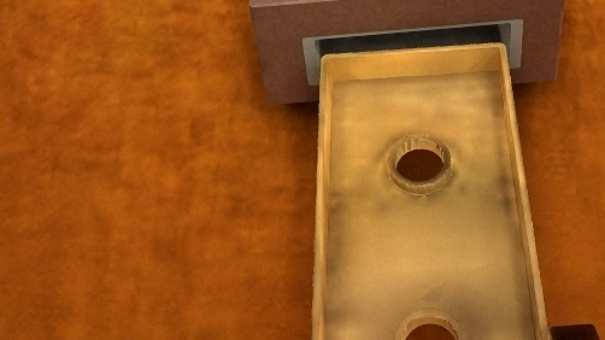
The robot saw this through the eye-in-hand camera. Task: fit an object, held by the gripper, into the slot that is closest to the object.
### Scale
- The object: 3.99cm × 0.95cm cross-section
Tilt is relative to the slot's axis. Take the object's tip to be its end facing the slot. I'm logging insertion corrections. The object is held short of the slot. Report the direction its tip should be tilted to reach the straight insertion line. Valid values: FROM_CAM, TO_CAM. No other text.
FROM_CAM

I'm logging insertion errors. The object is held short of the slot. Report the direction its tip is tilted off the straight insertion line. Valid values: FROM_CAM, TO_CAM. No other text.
TO_CAM

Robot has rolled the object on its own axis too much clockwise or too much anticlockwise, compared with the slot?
anticlockwise

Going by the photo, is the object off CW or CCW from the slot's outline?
It's off 2° CCW.

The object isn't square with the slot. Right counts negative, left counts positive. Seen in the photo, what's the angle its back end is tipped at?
4°
